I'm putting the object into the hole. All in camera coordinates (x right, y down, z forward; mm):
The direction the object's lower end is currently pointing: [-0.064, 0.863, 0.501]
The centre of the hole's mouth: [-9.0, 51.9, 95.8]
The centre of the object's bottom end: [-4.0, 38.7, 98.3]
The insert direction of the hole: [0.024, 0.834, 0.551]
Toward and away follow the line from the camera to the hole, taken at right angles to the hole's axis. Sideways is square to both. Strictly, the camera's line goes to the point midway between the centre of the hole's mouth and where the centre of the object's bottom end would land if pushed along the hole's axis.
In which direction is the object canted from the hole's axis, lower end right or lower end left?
left
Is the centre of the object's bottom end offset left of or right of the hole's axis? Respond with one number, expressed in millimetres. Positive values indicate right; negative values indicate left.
6.6
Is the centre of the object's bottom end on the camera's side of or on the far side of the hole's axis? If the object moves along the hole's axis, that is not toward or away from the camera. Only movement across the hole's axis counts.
far side
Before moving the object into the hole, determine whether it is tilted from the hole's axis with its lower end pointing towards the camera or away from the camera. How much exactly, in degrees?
3 degrees towards
